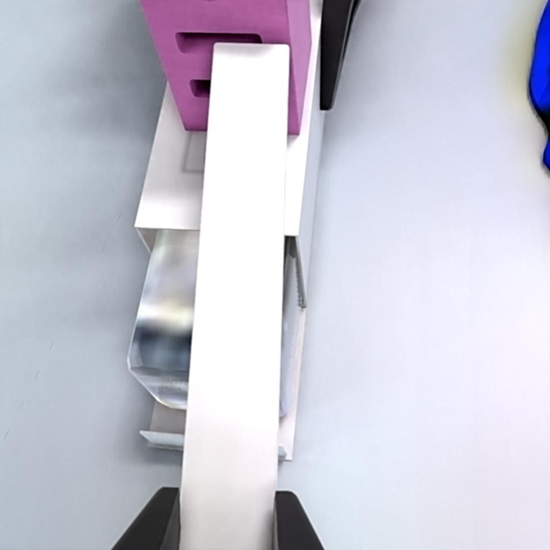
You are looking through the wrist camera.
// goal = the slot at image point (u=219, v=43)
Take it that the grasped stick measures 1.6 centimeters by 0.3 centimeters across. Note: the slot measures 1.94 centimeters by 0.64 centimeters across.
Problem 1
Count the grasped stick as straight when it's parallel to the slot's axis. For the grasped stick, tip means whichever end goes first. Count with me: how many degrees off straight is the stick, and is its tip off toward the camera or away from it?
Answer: 4 degrees, toward the camera.
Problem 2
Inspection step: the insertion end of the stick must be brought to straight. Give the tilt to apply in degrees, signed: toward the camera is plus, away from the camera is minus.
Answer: -4°
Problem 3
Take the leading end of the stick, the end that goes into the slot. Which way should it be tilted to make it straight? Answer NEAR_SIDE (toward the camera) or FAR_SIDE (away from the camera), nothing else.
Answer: FAR_SIDE
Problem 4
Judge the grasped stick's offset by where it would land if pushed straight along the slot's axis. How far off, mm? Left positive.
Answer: -7 mm
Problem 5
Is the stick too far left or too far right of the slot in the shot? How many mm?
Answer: Right, 7 mm
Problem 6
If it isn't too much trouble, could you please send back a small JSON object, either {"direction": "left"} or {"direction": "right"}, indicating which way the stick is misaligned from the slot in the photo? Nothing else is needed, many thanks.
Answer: {"direction": "right"}
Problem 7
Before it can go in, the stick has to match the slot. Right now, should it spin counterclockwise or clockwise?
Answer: counterclockwise
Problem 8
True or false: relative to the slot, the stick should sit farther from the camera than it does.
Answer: True
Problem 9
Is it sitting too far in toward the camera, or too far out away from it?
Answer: Too far in toward the camera
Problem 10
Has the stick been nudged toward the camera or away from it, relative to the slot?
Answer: Toward it
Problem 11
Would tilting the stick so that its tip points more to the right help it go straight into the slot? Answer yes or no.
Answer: yes
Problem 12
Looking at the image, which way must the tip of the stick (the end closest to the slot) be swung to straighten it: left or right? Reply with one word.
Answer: right
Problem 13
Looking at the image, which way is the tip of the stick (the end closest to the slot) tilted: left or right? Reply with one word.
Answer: left
